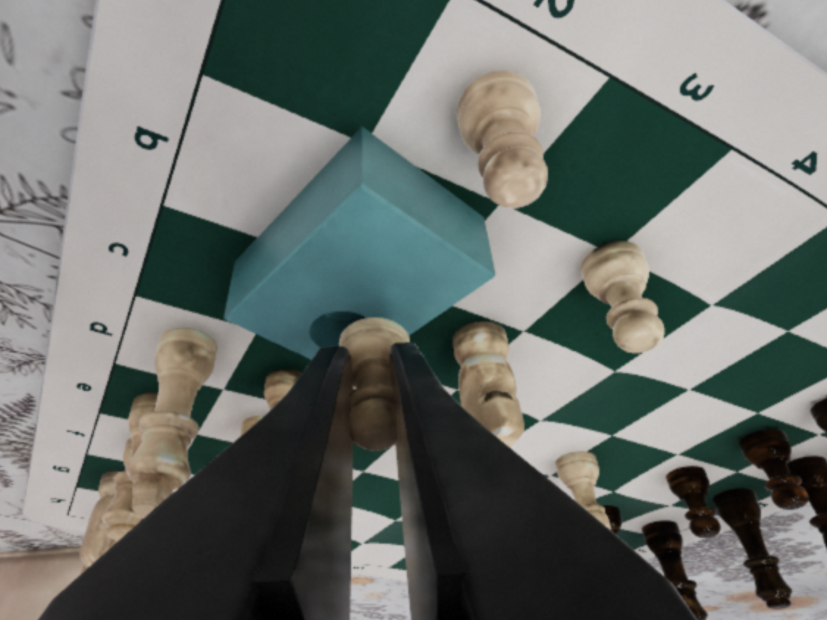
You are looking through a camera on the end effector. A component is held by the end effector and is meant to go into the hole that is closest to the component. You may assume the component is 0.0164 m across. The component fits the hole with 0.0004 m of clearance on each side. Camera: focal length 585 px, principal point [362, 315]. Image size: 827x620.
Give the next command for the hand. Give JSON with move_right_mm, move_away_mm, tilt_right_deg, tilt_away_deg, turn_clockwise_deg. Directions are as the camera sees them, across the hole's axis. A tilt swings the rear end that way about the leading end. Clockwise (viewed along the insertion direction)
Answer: {"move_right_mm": -7.8, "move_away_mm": 9.8, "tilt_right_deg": 1, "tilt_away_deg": 9, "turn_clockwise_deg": 0}
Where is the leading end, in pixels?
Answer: [374, 343]
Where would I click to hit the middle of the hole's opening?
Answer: [342, 333]
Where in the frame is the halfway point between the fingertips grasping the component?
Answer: [376, 401]
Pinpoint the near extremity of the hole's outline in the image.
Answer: [342, 311]
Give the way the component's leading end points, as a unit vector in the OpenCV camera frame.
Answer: [0.01, -0.66, 0.75]
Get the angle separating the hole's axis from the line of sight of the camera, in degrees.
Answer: 52
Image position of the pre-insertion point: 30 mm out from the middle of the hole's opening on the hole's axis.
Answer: [339, 438]
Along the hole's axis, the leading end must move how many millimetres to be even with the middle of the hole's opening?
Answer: 10.6 mm
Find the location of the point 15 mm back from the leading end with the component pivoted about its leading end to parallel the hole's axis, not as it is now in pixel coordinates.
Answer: [375, 398]
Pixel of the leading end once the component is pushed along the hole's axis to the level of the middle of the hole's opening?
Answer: [373, 308]
